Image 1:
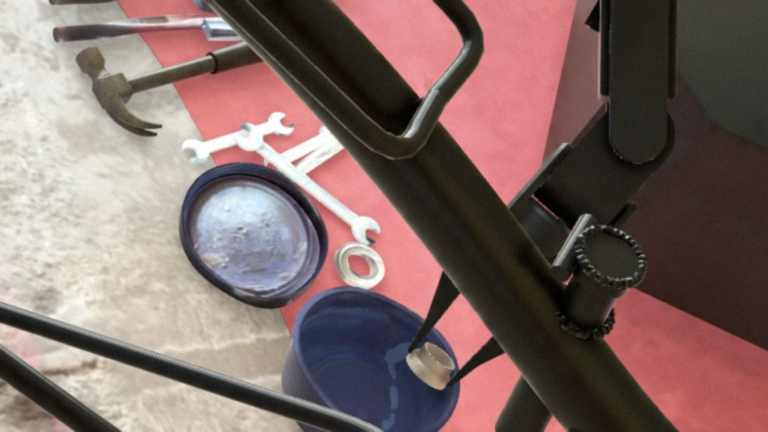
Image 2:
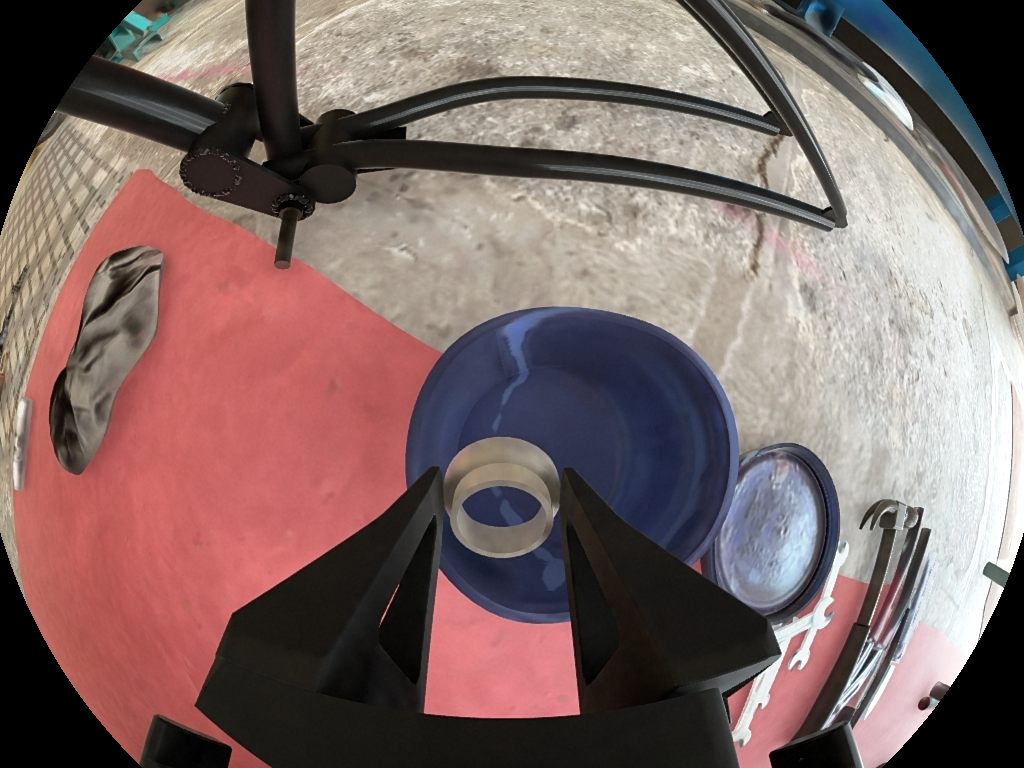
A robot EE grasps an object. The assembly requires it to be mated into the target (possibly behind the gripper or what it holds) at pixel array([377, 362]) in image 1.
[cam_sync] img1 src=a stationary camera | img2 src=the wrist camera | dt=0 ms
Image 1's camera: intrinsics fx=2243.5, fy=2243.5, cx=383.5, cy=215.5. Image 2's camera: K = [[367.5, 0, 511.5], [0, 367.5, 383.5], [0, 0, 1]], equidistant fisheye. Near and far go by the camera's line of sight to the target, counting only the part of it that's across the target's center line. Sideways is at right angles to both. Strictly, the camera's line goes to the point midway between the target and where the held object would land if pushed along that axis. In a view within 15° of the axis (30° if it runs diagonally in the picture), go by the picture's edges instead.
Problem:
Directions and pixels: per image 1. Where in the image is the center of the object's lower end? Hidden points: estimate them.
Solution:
(425, 372)
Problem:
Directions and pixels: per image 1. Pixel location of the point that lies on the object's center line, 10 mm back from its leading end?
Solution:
(433, 363)
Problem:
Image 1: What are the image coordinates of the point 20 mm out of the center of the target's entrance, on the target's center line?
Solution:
(387, 349)
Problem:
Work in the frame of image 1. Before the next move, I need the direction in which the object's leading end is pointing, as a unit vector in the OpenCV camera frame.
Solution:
[-0.62, 0.73, 0.29]
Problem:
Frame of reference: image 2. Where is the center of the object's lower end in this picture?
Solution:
(501, 487)
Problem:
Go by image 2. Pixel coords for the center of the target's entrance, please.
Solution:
(586, 463)
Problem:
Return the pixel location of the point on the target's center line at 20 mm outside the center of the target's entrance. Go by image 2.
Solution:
(600, 464)
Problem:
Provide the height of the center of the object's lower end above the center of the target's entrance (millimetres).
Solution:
20.5
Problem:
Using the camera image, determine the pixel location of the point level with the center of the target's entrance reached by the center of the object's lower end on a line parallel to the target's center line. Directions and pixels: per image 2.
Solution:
(501, 483)
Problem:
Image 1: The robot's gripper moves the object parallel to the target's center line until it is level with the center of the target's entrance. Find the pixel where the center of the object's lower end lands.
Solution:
(414, 385)
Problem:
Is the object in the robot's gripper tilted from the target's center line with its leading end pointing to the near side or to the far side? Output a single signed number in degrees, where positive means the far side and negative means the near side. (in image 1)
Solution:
-29.6
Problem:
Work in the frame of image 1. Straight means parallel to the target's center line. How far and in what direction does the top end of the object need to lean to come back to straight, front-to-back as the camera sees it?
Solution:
29.6° toward the camera
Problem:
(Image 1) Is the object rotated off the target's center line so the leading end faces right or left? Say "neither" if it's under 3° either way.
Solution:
neither
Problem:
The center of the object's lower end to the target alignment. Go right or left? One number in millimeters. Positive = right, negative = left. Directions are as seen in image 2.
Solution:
+33.4
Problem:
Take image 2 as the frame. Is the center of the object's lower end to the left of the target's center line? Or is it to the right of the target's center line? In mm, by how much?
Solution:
33.4 mm left
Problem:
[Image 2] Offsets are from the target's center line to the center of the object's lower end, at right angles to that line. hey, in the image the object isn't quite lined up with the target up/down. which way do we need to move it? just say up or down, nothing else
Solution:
up
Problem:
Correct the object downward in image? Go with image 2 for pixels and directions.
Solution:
No
